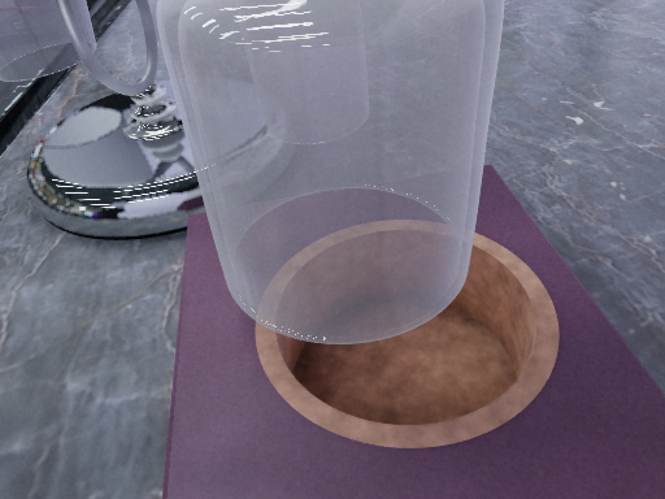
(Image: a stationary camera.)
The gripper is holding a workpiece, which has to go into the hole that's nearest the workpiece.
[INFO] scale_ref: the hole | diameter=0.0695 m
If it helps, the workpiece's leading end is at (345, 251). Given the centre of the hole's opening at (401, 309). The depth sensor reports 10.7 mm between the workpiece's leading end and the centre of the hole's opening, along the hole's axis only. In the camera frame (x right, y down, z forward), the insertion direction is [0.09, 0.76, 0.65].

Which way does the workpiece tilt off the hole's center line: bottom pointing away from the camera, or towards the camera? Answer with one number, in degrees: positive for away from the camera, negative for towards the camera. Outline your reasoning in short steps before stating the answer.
If it were straight, the workpiece would be seen about 49° from end-on
It's seen about 50° from end-on
Its top leans 50 - 49 = 1° away from the camera, so its bottom points towards the camera
Final answer: -1
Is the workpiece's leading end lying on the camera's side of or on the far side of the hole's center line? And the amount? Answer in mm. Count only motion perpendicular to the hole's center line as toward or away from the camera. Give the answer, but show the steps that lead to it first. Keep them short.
Bottom at (345, 251), hole at (401, 309)
Gap along the axis ≈ 10.7 mm
Pushed straight in, it lands at (348, 278)
Its miss has a component of 33.6 px away from the camera
Scale that way ≈ 2.53 px/mm
Offset = 33.6 / 2.53 = 13.3 mm
Final answer: 13.3 mm to the far side
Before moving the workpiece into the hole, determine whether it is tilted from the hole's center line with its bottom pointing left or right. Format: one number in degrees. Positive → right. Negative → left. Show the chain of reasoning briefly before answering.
Bottom at (345, 251)
50 mm back along its center line: (334, 78)
If it were straight, that would be at (327, 80)
The difference has a component of 6.1 px right
At about 4.54 px/mm, that's 6.1 / 4.54 = 1.3 mm
Its top leans asin(1.3 / 50) = 1° that way, so its bottom points left
Final answer: -1
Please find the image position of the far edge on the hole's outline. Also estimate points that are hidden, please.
(392, 230)
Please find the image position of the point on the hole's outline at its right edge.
(531, 303)
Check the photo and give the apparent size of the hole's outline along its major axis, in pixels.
260
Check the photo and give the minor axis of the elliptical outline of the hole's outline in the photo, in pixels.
194
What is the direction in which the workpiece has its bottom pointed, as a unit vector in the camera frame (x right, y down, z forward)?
[0.07, 0.77, 0.64]
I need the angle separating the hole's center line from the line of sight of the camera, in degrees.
43
